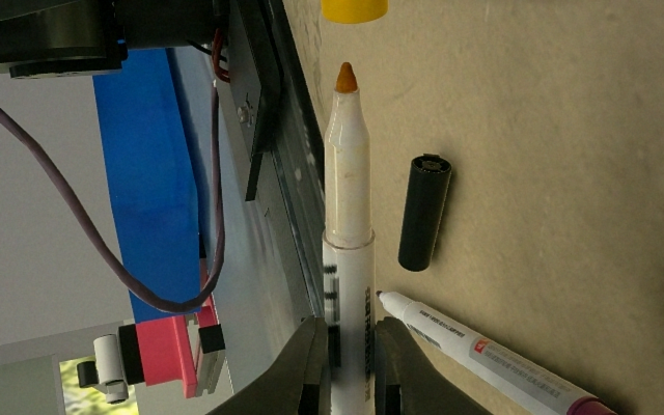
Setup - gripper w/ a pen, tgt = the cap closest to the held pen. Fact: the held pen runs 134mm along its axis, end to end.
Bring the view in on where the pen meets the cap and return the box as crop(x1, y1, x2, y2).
crop(200, 0, 460, 260)
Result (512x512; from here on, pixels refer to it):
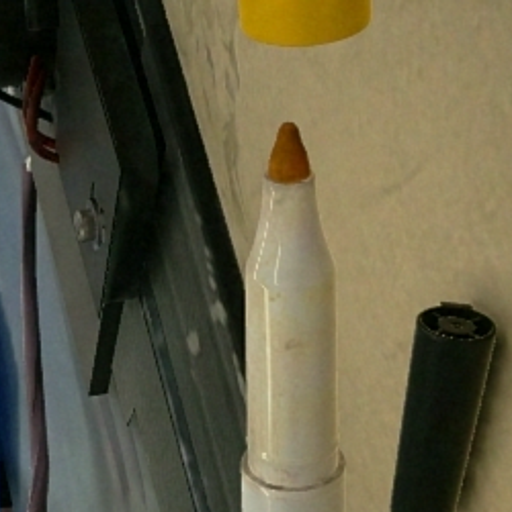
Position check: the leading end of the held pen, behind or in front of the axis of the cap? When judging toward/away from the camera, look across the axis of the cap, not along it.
In front
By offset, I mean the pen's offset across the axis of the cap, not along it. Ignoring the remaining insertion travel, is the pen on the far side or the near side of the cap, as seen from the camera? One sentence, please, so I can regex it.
It is on the near side.
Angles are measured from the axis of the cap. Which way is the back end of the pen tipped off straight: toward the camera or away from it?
The back end is tipped toward the camera.
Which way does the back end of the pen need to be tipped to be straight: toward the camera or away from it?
The back end needs to be tipped away from the camera.
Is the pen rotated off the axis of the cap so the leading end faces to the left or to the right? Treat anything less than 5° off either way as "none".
none
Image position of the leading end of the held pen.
x=288, y=122
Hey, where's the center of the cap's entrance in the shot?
x=306, y=22
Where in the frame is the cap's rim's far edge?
x=304, y=2
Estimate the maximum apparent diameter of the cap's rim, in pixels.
113
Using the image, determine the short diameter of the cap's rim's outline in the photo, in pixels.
41
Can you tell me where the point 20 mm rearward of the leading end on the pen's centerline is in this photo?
x=291, y=335
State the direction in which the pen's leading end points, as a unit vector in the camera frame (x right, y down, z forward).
[-0.02, -0.84, -0.54]
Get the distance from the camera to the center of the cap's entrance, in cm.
12.0 cm
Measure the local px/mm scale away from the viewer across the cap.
4.4
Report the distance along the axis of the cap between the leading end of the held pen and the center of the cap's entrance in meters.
0.0060 m
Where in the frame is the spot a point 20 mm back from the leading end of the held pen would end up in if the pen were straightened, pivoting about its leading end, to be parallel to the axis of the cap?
x=304, y=328
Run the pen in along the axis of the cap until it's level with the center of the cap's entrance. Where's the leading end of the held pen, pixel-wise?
x=283, y=52
